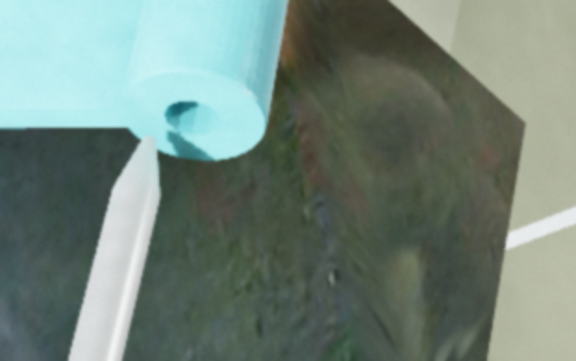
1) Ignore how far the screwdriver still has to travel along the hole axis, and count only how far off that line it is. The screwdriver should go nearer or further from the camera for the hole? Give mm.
Nearer, 1.5 mm.
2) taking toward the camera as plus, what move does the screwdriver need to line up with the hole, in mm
+1.5 mm
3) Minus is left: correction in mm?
4.4 mm
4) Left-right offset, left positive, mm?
4.4 mm
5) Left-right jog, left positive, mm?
-4.4 mm
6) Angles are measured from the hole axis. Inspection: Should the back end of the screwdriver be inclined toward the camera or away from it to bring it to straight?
The back end should be inclined 3° away from the camera.
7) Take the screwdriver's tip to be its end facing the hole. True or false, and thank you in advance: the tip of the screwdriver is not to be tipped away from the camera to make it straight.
True
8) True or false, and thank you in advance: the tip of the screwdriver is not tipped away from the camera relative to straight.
False
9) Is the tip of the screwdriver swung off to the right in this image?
Yes.
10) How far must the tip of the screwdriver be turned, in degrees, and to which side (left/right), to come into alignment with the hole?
2 degrees, left
